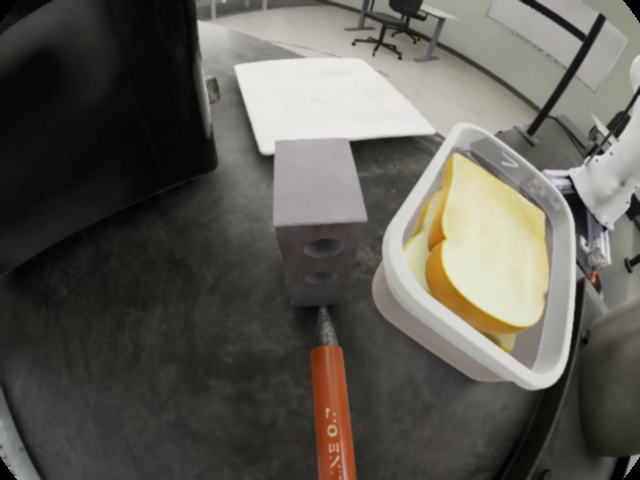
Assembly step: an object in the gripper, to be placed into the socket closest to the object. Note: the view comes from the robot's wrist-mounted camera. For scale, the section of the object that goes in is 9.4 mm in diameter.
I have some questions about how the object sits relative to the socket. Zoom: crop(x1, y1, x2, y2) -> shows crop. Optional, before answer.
crop(240, 270, 360, 390)
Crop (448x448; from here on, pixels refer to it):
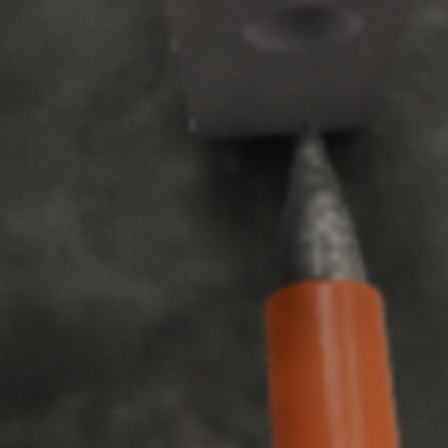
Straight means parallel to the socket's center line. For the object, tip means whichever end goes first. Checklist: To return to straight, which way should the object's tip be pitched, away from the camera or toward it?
The tip should be pitched 16° toward the camera.
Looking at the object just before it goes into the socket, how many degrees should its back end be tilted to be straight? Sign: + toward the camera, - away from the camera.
-16°
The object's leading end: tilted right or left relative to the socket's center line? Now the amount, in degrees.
Right, 1°
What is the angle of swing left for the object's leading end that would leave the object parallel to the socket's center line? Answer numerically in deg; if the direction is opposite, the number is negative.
1
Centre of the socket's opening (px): x=303, y=29
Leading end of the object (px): x=307, y=121
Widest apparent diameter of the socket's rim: 119 px
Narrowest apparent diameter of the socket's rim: 43 px
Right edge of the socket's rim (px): x=362, y=23
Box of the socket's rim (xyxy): [244, 6, 362, 50]
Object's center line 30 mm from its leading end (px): x=329, y=369
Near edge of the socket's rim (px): x=301, y=6
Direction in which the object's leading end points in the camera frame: [-0.07, -0.70, 0.71]
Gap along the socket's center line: 11.5 mm
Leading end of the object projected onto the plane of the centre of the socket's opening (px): x=298, y=30
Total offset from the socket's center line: 0.6 mm
